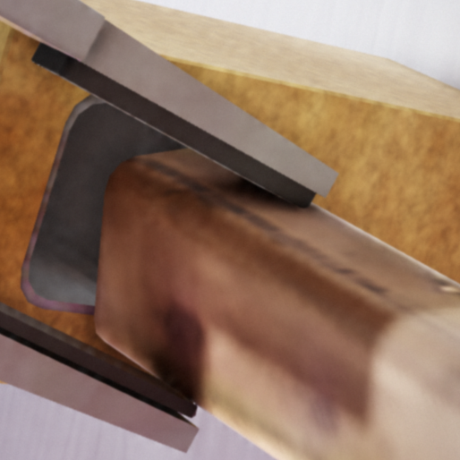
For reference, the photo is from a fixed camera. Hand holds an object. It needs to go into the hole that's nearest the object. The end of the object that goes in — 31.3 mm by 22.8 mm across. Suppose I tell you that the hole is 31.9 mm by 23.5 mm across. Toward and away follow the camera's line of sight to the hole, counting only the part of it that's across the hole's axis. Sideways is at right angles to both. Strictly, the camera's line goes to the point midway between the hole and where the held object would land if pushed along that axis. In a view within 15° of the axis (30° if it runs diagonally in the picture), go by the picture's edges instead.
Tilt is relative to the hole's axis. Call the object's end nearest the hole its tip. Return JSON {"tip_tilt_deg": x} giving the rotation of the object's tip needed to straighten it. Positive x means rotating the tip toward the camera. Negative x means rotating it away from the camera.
{"tip_tilt_deg": -3}
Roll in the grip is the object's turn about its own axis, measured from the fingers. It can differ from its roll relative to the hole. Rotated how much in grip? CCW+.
+30°
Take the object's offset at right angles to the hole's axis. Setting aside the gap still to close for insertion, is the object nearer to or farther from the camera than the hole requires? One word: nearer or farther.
farther
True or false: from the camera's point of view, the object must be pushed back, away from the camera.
False
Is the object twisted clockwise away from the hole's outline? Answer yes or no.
No
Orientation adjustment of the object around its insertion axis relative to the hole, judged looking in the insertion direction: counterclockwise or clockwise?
clockwise
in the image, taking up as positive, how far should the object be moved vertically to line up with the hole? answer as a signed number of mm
+1.0 mm
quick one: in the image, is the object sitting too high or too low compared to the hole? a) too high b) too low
b
